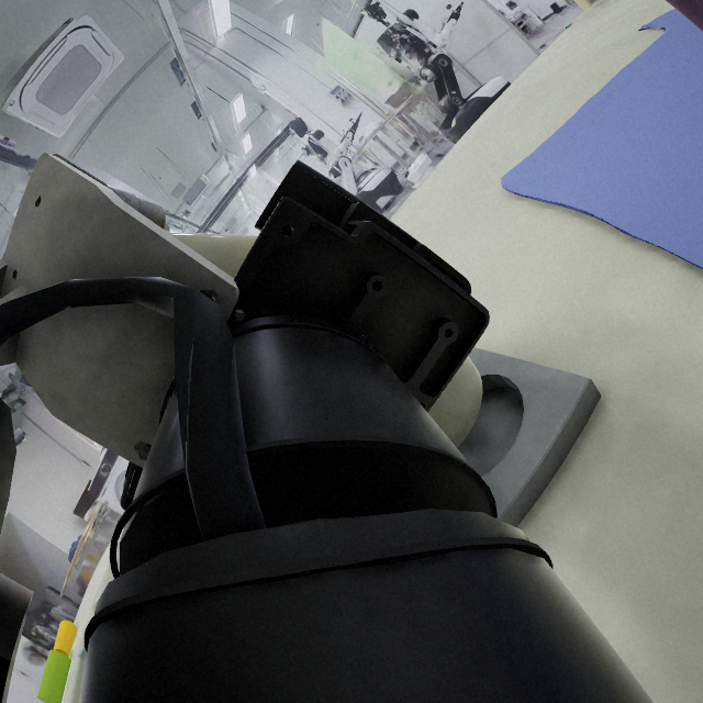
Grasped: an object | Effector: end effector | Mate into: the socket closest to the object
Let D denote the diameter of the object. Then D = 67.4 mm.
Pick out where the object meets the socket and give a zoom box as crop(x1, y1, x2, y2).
crop(370, 320, 580, 530)
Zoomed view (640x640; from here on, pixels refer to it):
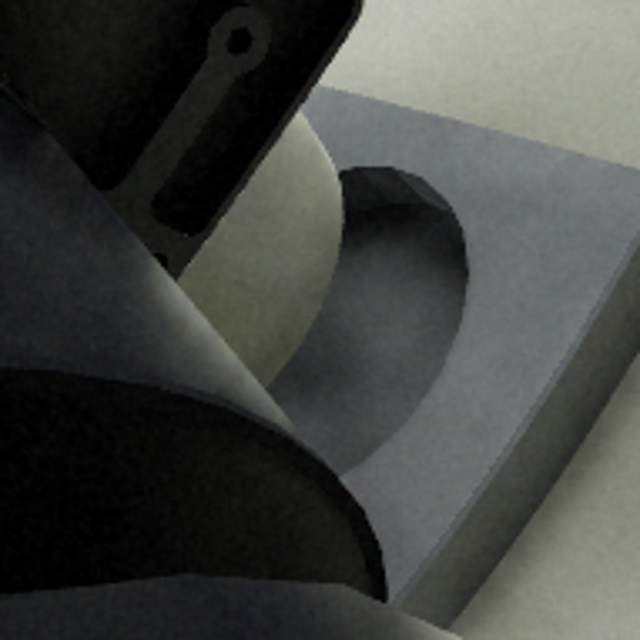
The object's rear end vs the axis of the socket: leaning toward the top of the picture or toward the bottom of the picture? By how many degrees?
9 degrees down
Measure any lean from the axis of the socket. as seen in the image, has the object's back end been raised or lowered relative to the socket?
it's been lowered.
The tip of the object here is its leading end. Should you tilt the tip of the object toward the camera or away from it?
away
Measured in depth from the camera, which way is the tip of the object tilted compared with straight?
Toward the camera
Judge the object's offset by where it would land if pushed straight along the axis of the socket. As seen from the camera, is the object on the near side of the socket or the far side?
far
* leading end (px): (229,279)
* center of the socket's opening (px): (302,325)
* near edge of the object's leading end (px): (304,343)
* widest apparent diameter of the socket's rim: 381 px
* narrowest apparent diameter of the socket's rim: 251 px
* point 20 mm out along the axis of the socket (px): (235,271)
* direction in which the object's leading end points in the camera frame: [0.86, 0.46, 0.23]
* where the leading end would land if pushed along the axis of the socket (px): (261,304)
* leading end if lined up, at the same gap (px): (270,299)
